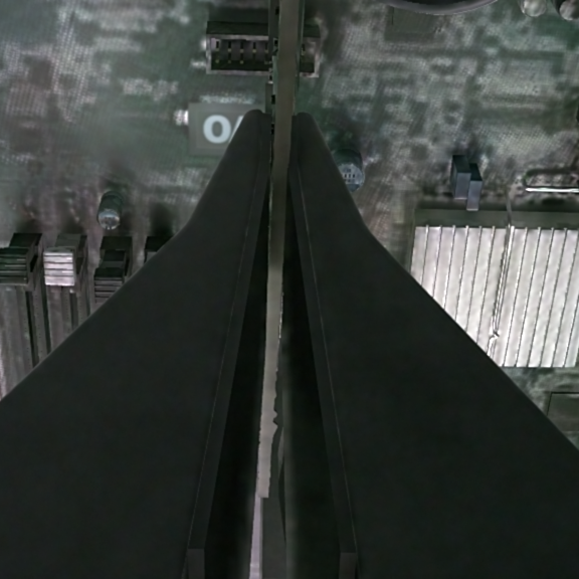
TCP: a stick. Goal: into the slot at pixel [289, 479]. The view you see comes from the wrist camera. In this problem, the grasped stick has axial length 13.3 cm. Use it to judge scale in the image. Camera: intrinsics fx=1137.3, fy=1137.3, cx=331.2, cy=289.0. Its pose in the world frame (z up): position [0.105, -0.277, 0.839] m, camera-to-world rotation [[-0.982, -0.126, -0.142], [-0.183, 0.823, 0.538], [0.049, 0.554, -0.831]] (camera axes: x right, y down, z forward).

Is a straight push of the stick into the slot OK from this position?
No. Swing the stick's back end 19° away from the camera, pivoting on its leading end. Move the stick 4.8 mm right and 1.6 mm away from the camera. Then slide it straight in.
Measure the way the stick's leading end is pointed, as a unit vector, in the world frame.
[-0.12, 0.94, -0.33]
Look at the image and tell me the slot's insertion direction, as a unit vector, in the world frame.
[-0.12, 0.99, 0.00]
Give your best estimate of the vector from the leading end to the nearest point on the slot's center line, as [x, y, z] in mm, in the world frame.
[-4.8, -0.6, -1.4]
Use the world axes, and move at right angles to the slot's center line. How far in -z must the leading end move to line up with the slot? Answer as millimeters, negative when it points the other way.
+1.4
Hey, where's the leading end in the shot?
(264, 412)
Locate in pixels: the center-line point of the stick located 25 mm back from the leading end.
(268, 325)
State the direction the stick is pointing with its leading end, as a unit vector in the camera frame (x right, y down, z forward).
[-0.07, 0.60, 0.79]
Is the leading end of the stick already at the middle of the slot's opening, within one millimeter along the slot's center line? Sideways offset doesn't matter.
no
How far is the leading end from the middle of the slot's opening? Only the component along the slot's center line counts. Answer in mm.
16.1 mm
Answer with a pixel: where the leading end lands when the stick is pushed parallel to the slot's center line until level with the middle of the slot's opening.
(261, 485)
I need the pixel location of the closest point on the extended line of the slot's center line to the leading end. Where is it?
(293, 407)
